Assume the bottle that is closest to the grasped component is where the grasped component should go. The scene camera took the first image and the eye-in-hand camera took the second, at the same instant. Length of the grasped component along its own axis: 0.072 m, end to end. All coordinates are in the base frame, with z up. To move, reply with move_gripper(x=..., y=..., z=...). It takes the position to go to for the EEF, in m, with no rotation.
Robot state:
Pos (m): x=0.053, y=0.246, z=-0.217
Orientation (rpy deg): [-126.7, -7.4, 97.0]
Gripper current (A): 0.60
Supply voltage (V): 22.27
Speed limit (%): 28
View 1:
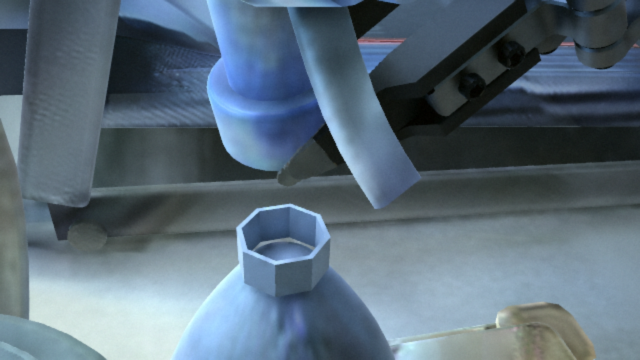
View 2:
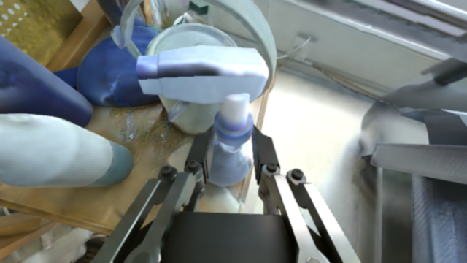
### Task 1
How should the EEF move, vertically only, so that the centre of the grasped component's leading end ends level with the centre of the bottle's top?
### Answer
move_gripper(x=0.053, y=0.246, z=-0.254)
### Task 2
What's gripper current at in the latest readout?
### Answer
0.60 A
